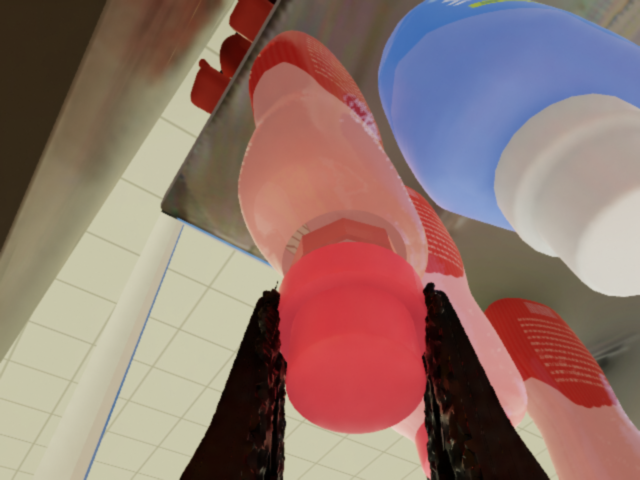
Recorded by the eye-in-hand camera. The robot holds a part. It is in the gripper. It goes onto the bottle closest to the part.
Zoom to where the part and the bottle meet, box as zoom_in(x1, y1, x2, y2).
zoom_in(200, 160, 480, 440)
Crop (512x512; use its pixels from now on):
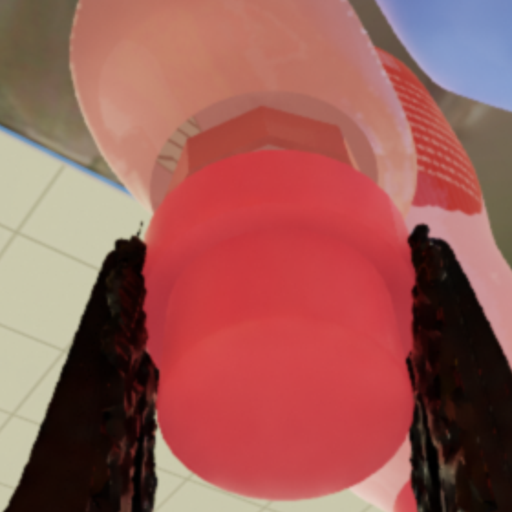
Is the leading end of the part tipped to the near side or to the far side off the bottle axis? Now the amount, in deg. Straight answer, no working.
Far side, 5 degrees
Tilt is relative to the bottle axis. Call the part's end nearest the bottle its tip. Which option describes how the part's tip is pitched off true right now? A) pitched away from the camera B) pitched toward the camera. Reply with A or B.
A
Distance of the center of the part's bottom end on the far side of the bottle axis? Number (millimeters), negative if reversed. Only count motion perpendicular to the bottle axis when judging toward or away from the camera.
0.1
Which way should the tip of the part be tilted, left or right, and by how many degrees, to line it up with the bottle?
Left, 4 degrees
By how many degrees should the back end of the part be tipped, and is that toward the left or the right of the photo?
4°, toward the right.
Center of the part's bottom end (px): [275, 267]
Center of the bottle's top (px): [270, 225]
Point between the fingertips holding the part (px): [275, 253]
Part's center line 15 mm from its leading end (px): [280, 343]
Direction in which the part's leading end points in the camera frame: [0.02, -0.48, 0.88]
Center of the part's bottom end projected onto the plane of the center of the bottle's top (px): [268, 225]
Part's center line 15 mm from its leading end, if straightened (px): [290, 351]
